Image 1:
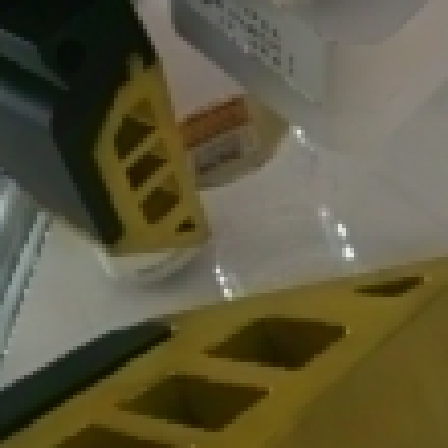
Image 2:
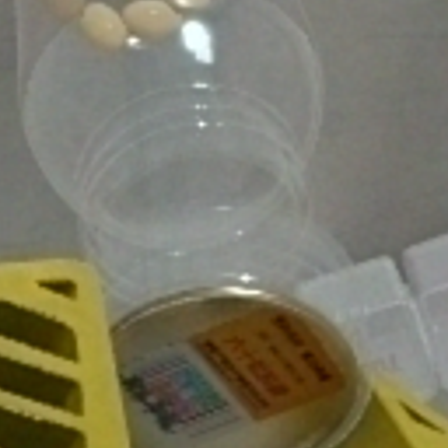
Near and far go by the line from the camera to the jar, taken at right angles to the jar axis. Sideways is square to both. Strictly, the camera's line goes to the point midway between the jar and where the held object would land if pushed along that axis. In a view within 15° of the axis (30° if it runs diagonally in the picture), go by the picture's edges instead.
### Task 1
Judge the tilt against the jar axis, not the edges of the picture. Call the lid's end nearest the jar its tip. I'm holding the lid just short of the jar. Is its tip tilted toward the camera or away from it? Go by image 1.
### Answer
Away from the camera.
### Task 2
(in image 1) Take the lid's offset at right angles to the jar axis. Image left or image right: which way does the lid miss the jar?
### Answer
Image left
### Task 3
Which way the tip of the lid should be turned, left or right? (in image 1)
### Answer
It should be turned to the left.
